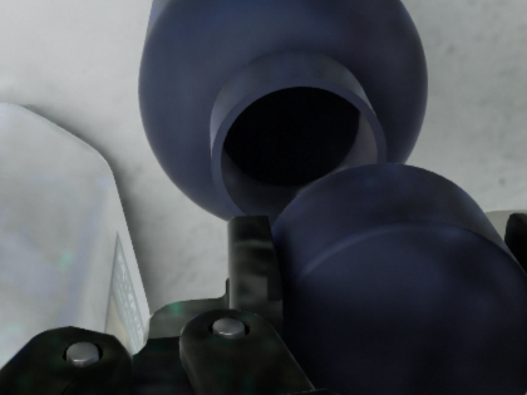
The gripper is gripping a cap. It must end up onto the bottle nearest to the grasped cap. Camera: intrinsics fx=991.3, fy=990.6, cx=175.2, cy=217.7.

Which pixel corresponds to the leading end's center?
(376, 273)

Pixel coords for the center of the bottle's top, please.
(298, 161)

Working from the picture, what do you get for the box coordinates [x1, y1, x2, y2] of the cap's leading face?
[258, 161, 497, 375]

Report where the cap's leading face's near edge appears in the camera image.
(345, 166)

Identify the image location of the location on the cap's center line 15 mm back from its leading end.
(391, 312)

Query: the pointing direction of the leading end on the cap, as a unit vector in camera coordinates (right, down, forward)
[0.03, -0.38, 0.92]

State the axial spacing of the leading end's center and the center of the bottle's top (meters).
0.0350

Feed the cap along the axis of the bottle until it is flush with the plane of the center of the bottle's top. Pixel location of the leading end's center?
(349, 195)

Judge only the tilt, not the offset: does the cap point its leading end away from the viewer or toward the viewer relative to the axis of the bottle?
away

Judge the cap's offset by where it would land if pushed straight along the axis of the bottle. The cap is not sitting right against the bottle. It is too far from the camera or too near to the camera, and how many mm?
Too far from the camera, by 10.6 mm.

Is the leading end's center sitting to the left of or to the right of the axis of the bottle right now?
right

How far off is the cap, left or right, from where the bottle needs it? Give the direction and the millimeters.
8.1 mm right
